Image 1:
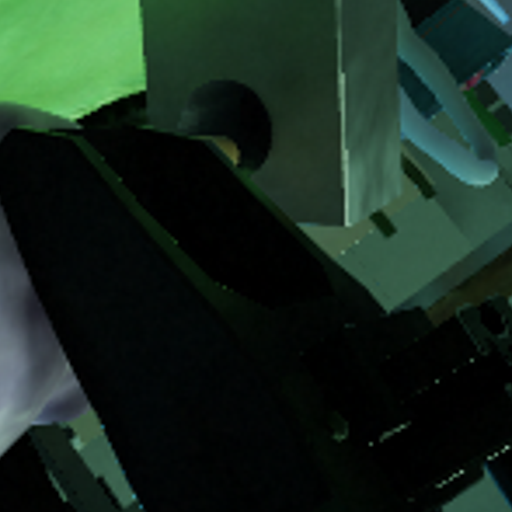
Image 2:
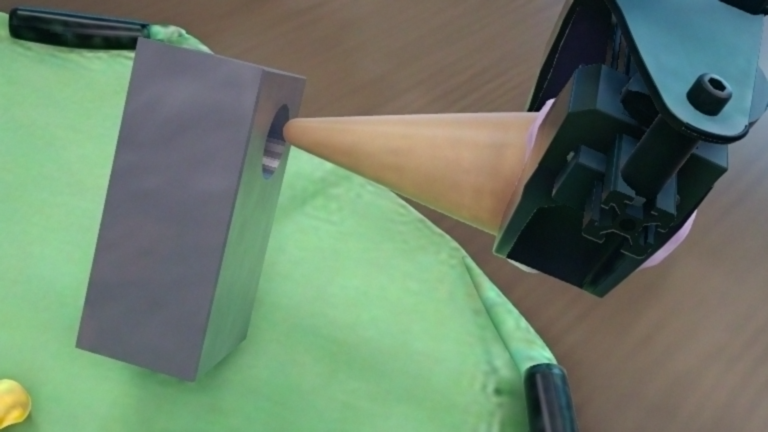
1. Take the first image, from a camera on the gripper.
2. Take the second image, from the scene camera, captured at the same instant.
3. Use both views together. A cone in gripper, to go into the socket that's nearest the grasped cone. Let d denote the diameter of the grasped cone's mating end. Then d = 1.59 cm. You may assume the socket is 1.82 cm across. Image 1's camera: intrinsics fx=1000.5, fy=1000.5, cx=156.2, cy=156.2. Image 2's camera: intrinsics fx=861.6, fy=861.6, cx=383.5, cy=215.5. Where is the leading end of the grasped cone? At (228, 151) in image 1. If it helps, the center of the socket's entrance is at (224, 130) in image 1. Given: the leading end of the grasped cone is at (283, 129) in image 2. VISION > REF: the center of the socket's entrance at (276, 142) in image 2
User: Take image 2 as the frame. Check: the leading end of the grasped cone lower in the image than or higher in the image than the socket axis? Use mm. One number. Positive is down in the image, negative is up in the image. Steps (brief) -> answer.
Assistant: Leading end at (283, 129), socket at (276, 142)
Gap along the axis ≈ 1.4 mm
Pushed straight in, it lands at (277, 128)
Its miss has a component of 13.8 px up in the image
Scale that way ≈ 4.32 px/mm
Offset = 13.8 / 4.32 = 3.2 mm
Answer: -3.2
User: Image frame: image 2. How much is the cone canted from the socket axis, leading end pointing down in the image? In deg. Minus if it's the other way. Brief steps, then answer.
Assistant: Leading end at (283, 129)
50 mm back along its center line: (497, 173)
If it were straight, that would be at (494, 184)
The difference has a component of 12.2 px up in the image
At about 4.48 px/mm, that's 12.2 / 4.48 = 2.7 mm
Its tail end leans asin(2.7 / 50) = 3° that way, so its leading end points down in the image
Answer: 3
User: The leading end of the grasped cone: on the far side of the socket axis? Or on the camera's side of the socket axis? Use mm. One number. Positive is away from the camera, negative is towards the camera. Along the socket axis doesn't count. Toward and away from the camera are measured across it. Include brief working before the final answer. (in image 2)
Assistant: Image 2: leading end at (283, 129), socket at (276, 142)
Image 1: leading end at (228, 151), socket at (224, 130)
Let g be the gap along the axis, d the offset away from image 2's camera, and s the offset downward in image 2
s ≈ -3.2 mm
In image 2 it looks 0.9 mm out along the axis: 0.97 g + 0.25 d = 0.9
In image 1 it looks 0.4 mm out along the axis: 0.49 g + 0.82 d - 0.31 s = 0.4
Solving: g = 1.3 mm, d = -1.5 mm
Answer: -1.5
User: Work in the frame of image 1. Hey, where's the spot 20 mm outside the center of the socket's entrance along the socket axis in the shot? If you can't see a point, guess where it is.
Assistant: (164, 149)
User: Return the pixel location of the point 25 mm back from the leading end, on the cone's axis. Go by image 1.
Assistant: (154, 187)
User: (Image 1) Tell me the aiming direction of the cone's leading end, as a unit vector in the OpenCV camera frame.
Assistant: [0.51, -0.23, 0.83]
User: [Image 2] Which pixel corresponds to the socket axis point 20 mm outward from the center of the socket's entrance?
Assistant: (358, 163)
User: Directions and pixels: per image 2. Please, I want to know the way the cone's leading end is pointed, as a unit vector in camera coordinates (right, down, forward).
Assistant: [-0.97, -0.21, 0.13]
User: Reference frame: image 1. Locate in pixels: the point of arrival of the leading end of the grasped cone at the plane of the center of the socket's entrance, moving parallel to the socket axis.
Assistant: (231, 149)
